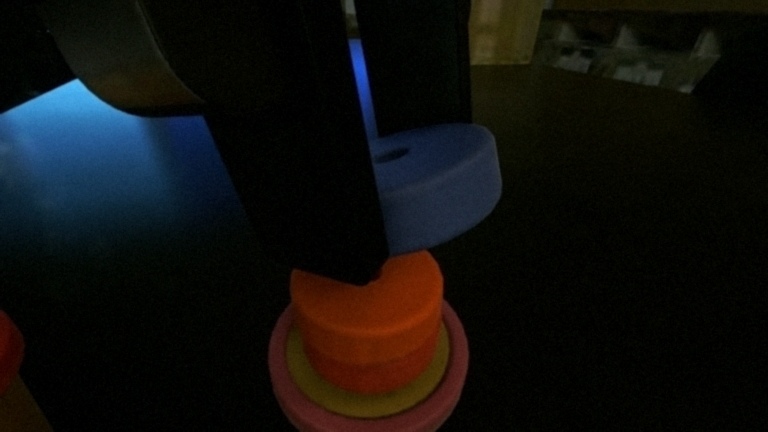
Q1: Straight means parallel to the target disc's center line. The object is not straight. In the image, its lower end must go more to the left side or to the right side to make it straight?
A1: left
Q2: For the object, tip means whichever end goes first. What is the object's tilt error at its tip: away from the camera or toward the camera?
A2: The tip is off by 5° toward the camera.
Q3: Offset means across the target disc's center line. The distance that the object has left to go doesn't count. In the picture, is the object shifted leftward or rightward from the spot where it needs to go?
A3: It's shifted rightward.
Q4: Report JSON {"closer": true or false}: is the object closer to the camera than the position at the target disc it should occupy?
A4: {"closer": true}
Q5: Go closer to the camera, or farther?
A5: Farther.
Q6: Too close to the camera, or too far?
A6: Too close.
